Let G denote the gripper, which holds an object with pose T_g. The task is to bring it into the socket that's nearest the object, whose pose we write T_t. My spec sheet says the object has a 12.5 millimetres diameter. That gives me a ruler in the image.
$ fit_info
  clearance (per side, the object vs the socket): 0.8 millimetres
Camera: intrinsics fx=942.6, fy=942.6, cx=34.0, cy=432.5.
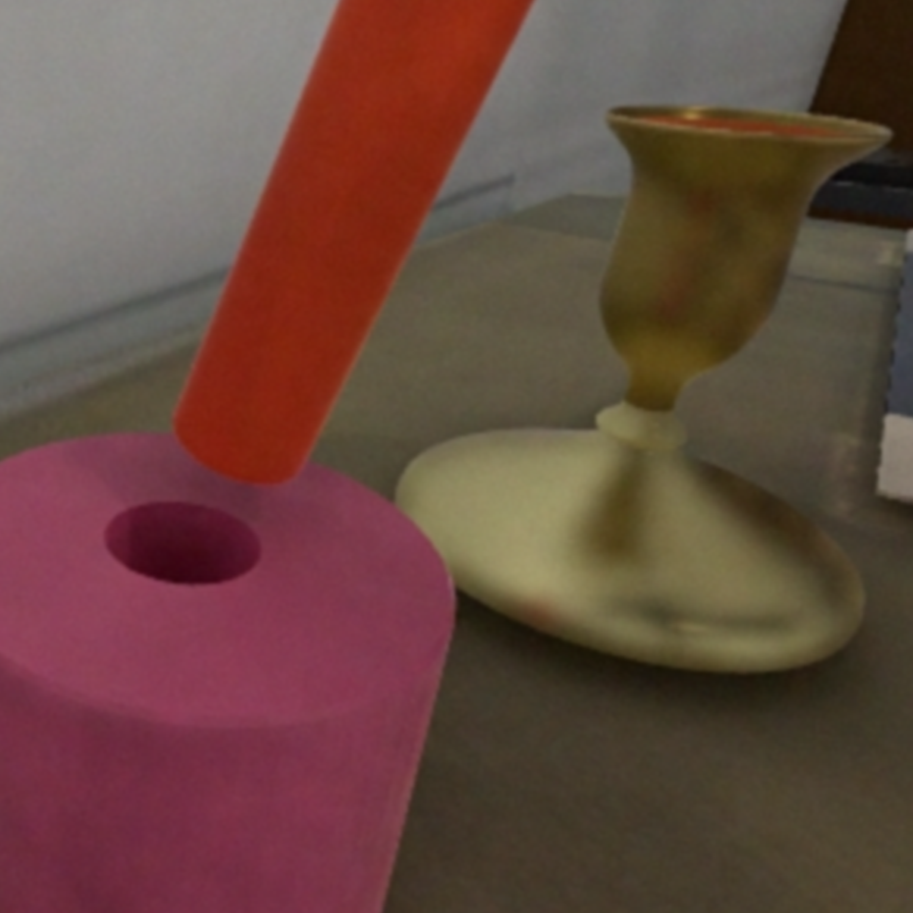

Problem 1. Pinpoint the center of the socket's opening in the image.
x=181, y=540
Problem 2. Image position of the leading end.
x=233, y=448
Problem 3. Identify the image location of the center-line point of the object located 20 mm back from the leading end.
x=321, y=249
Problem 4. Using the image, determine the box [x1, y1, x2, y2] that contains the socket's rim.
[103, 501, 260, 585]
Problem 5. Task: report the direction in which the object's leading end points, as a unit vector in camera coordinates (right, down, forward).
[-0.25, 0.81, 0.53]
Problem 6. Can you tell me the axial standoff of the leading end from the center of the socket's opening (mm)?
6.9
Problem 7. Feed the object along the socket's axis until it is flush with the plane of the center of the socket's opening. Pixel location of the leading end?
x=225, y=513
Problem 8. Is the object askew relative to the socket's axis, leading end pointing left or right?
left
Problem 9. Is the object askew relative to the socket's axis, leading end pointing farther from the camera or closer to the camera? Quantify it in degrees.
4.2° farther
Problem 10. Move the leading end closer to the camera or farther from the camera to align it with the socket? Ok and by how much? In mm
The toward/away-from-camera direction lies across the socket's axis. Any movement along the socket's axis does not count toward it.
5.9 mm closer
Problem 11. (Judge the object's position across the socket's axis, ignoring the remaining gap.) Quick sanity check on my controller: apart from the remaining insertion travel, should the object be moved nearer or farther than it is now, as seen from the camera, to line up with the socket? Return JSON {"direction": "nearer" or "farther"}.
{"direction": "nearer"}
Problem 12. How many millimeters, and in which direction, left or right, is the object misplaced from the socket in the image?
3.7 mm, right
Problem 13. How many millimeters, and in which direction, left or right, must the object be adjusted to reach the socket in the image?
3.7 mm, left
